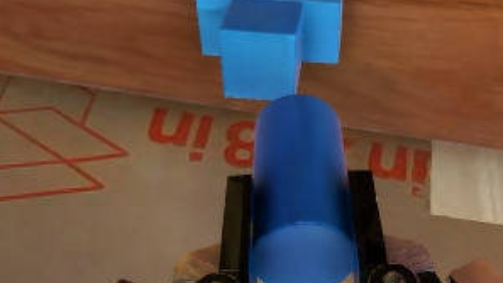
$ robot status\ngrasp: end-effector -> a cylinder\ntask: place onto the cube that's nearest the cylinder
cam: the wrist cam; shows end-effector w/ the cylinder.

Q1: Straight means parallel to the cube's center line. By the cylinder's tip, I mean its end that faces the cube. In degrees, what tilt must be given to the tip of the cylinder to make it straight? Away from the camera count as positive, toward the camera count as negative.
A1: -3°
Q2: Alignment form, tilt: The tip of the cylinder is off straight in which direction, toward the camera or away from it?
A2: The tip is off straight by 3° away from the camera.
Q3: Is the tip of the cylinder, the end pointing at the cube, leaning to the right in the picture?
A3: No
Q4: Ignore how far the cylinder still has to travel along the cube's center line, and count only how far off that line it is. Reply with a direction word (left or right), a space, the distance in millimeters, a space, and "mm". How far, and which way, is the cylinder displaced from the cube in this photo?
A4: right 19.2 mm
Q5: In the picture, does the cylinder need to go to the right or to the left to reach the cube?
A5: It needs to go to the left.
